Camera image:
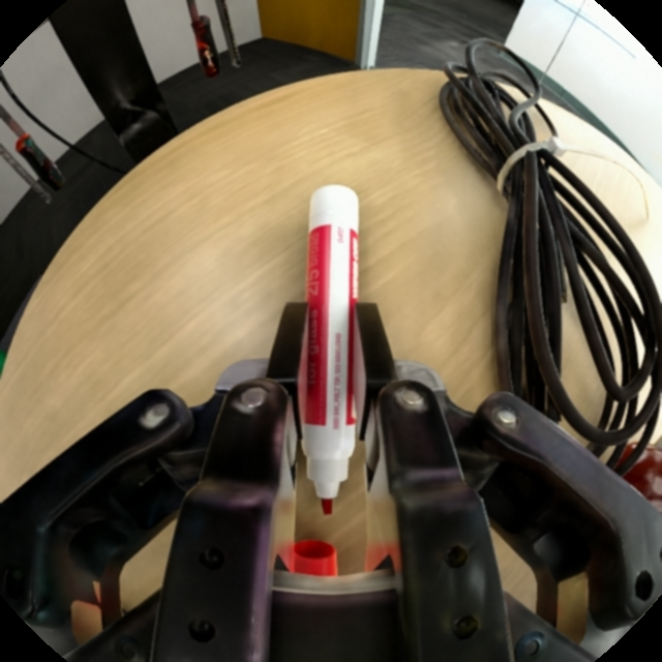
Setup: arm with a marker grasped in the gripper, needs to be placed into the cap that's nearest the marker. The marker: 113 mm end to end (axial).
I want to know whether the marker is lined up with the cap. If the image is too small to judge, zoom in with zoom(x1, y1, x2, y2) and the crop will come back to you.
zoom(230, 400, 450, 620)
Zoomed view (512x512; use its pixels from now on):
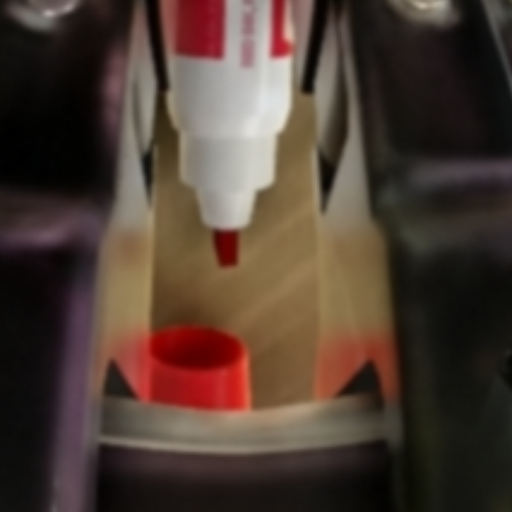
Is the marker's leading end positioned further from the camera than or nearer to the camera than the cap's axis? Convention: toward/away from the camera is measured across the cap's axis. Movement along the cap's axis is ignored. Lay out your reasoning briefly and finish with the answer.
Leading end at [226, 263], cap at [194, 348]
Gap along the axis ≈ 15.5 mm
Pushed straight in, it lands at [224, 354]
Its miss has a component of 5.5 px nearer to the camera
Scale that way ≈ 3.07 px/mm
Offset = 5.5 / 3.07 = 1.8 mm
Answer: Nearer
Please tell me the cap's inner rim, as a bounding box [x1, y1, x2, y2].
[147, 328, 241, 370]
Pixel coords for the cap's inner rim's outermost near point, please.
[192, 370]
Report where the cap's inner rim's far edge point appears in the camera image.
[195, 328]
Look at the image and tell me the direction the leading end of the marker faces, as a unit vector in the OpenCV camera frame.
[-0.02, 0.98, -0.20]
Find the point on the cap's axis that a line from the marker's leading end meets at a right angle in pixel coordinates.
[195, 258]
